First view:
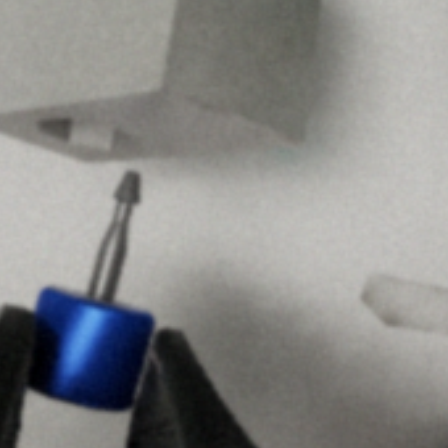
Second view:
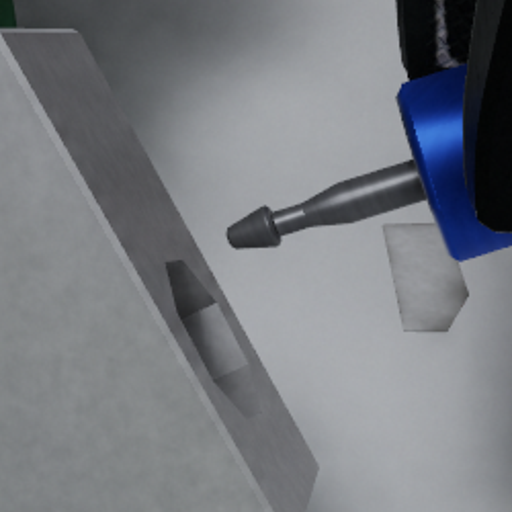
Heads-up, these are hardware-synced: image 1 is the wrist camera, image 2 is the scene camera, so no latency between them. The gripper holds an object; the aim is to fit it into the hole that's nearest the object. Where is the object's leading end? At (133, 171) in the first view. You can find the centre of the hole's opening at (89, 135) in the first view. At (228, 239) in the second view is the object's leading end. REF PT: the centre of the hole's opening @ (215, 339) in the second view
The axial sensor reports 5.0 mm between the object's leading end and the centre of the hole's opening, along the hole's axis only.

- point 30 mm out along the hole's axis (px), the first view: (52, 328)
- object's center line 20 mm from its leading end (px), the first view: (98, 302)
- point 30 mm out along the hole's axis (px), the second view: (500, 205)
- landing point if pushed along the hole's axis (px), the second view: (181, 261)
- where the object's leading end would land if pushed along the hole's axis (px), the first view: (139, 139)
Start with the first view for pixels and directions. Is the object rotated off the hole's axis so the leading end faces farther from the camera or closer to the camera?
closer
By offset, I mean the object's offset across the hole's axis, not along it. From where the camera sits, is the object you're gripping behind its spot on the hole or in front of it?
In front
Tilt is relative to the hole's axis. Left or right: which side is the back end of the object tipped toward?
Left
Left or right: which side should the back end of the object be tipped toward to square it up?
Right
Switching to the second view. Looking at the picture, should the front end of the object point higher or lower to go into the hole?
lower
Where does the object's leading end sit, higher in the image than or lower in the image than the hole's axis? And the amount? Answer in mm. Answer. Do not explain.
8 mm higher
